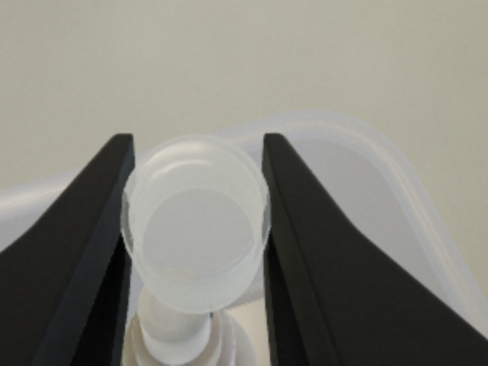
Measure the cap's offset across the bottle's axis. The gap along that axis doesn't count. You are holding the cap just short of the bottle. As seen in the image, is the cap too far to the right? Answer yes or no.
Yes

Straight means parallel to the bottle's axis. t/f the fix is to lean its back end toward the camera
false

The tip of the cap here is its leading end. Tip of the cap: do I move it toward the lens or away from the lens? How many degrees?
Toward the lens, 13°

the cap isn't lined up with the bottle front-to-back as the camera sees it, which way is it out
back, away from the camera

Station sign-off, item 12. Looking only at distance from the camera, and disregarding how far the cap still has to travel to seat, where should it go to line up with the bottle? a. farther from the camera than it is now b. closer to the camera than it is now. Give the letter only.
b

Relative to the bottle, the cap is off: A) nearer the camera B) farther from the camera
B
